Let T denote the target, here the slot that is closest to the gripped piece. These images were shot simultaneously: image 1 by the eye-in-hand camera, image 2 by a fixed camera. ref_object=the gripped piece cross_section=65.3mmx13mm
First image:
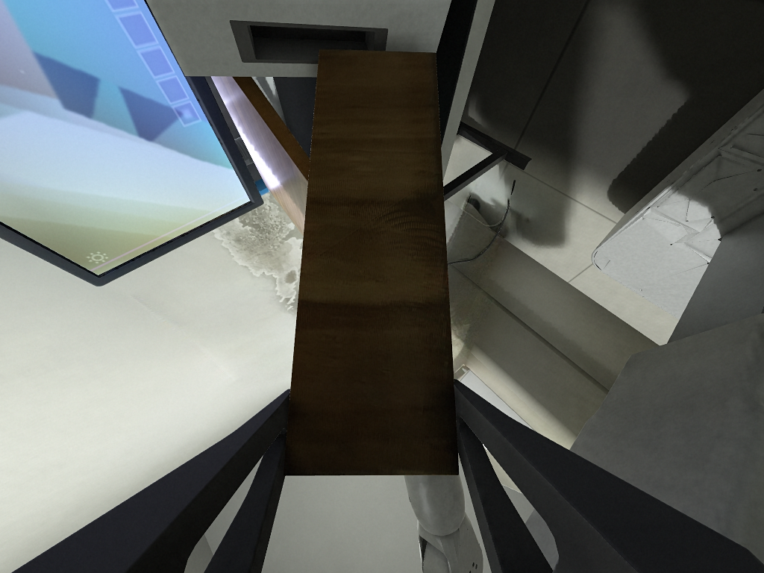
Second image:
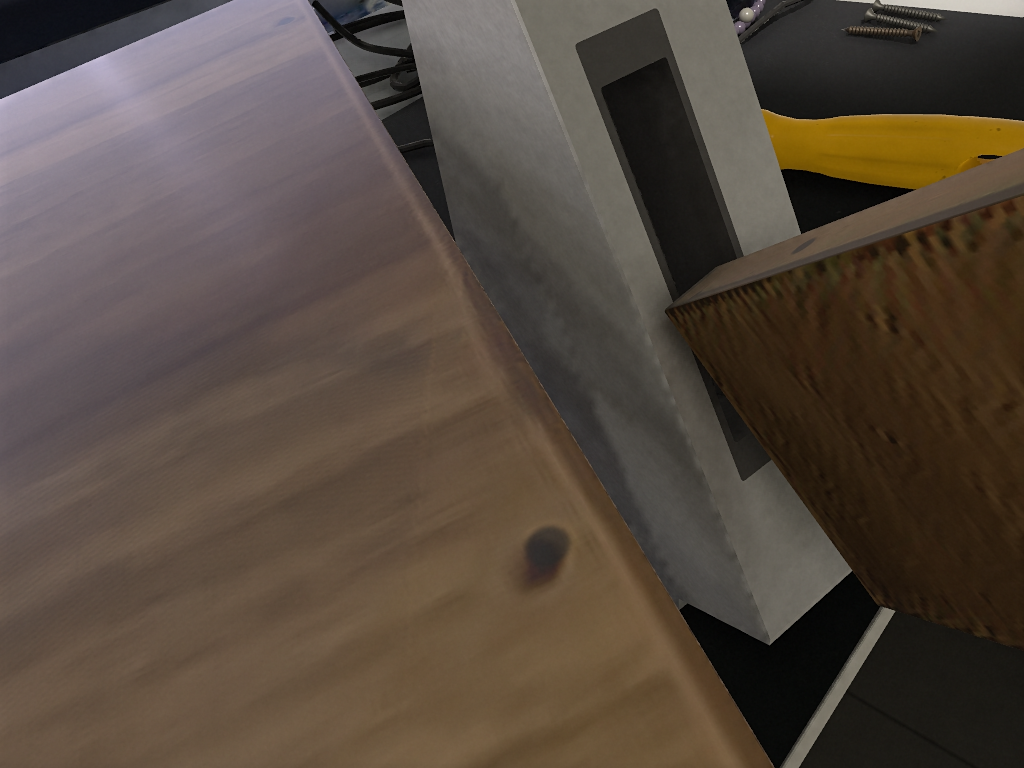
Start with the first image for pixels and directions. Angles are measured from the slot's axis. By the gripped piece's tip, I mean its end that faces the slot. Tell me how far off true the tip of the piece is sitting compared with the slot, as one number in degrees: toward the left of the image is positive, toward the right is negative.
-15.1°
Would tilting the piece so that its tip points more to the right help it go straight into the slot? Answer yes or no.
no
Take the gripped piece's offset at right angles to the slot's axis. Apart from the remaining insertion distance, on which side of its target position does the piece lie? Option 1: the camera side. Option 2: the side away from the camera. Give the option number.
2
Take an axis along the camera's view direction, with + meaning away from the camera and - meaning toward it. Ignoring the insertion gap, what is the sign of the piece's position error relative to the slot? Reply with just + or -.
+
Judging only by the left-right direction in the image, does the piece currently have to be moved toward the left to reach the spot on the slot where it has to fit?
Yes
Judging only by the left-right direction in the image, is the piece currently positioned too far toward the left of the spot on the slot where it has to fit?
No
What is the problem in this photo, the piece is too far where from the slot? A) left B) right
B
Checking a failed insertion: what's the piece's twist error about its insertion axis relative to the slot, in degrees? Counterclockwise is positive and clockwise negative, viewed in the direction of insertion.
8.3°
